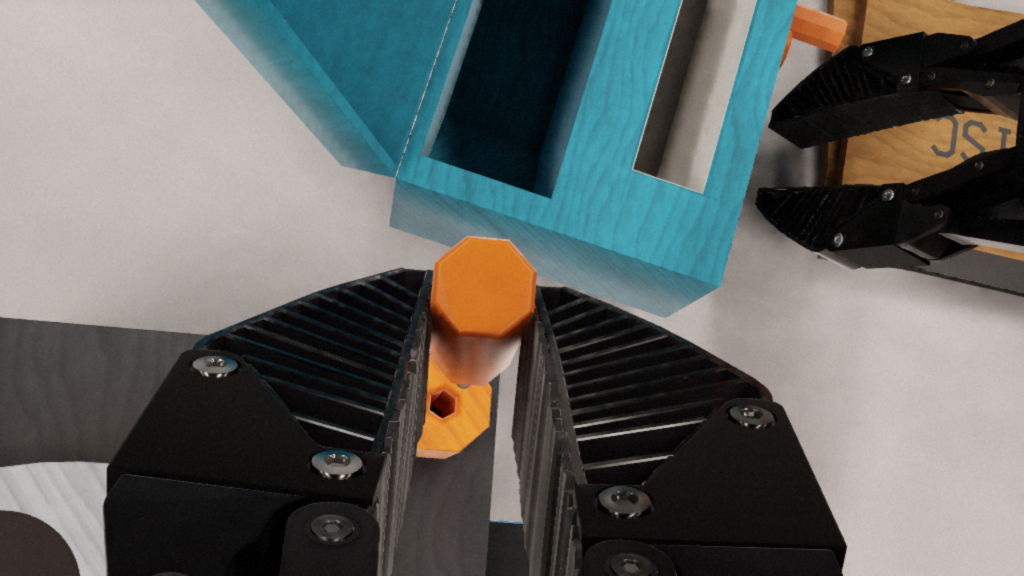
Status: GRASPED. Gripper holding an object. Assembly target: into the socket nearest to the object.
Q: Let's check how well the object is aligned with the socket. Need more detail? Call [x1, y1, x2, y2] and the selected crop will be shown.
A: [410, 340, 530, 460]
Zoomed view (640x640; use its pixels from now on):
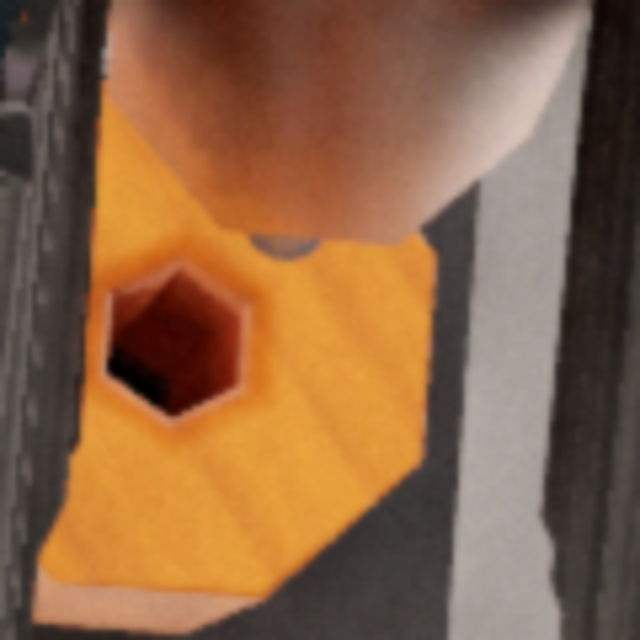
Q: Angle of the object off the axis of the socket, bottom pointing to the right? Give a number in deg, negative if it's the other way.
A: 4
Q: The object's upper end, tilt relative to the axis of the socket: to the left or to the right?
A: Left
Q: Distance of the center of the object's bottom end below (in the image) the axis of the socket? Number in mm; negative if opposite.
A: -3.2
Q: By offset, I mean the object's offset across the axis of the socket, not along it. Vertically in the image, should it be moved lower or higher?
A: Lower
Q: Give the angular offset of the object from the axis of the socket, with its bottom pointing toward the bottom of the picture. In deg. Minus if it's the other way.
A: 2
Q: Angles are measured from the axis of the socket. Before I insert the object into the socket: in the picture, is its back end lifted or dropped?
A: Lifted
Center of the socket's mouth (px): (180, 336)
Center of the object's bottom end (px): (285, 222)
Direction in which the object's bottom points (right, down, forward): [-0.07, 0.21, 0.97]
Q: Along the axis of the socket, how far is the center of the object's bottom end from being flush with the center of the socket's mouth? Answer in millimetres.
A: Hard to tell from nearly end-on: roughly 0 to 23 mm. A look from the side would settle it.
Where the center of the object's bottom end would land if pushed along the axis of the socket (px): (246, 263)
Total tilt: 4°
